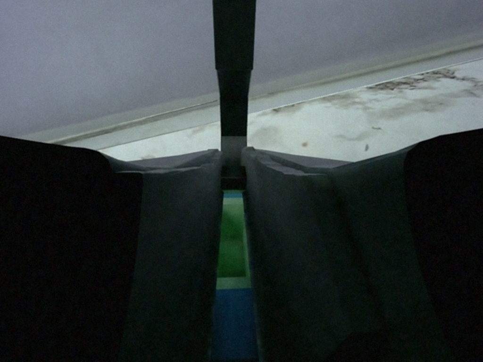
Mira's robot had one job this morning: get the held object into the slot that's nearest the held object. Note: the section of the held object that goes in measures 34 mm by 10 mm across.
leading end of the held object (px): (233, 193)
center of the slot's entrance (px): (232, 235)
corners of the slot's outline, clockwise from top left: (217, 204), (244, 203), (252, 276), (216, 277)
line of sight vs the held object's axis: 48°
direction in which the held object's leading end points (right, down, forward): [-0.02, 0.77, 0.64]
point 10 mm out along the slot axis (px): (232, 219)
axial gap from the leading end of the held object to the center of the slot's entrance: 15.3 mm
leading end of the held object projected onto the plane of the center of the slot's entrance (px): (233, 219)
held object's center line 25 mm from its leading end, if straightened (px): (235, 137)
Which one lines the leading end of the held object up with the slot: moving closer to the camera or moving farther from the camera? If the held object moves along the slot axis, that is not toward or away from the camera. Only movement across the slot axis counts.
closer
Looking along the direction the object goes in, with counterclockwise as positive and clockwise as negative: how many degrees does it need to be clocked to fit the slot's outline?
2°
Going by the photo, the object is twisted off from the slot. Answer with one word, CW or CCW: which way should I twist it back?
CCW
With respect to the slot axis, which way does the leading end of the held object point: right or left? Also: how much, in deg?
1° right
